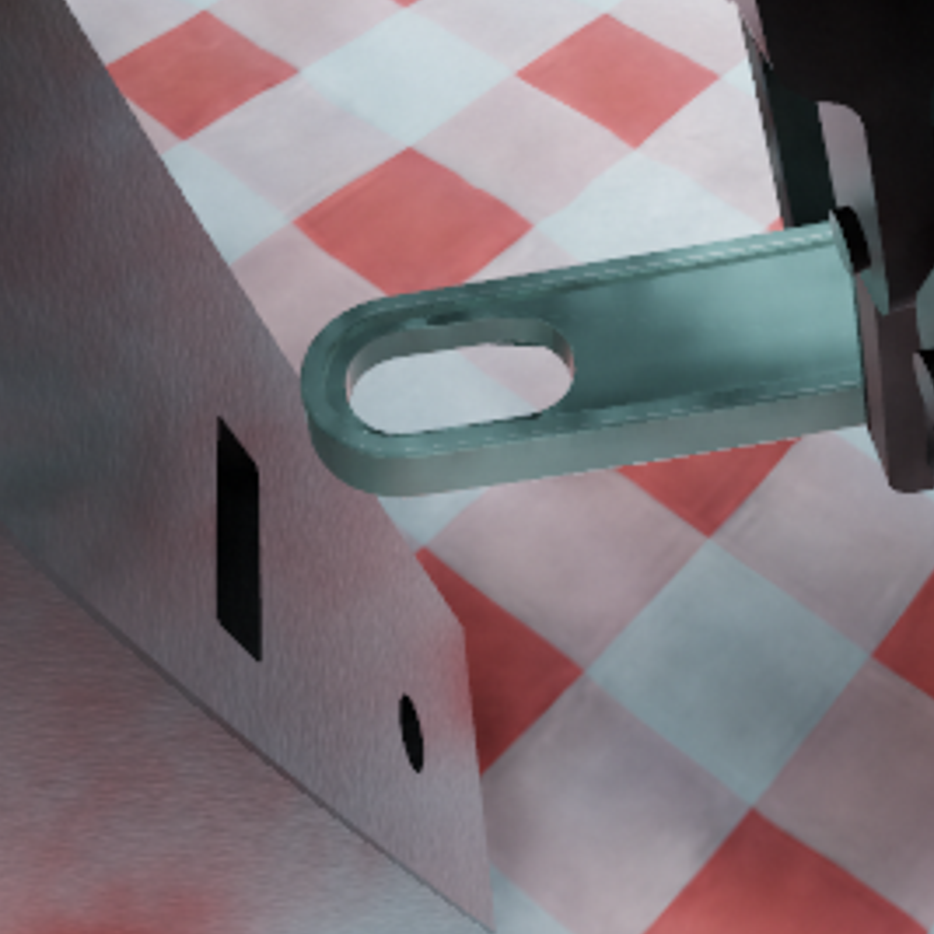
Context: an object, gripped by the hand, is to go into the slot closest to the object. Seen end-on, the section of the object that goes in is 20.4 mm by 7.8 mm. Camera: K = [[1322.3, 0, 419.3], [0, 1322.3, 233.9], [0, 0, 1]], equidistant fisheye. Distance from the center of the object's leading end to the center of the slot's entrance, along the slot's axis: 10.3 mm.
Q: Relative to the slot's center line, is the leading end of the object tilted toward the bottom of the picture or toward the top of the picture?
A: up

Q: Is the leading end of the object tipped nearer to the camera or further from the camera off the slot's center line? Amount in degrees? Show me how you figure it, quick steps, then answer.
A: If it were straight, the object would be seen about 74° from end-on
It's seen about 87° from end-on
Its back end leans 87 - 74 = 13° further from the camera, so its leading end points nearer to the camera
So: nearer, 13°

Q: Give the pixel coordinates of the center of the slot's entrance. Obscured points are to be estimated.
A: [239, 538]

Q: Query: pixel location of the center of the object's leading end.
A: [304, 408]

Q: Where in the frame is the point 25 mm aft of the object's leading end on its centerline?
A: [555, 371]

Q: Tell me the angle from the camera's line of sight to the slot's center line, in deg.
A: 70°
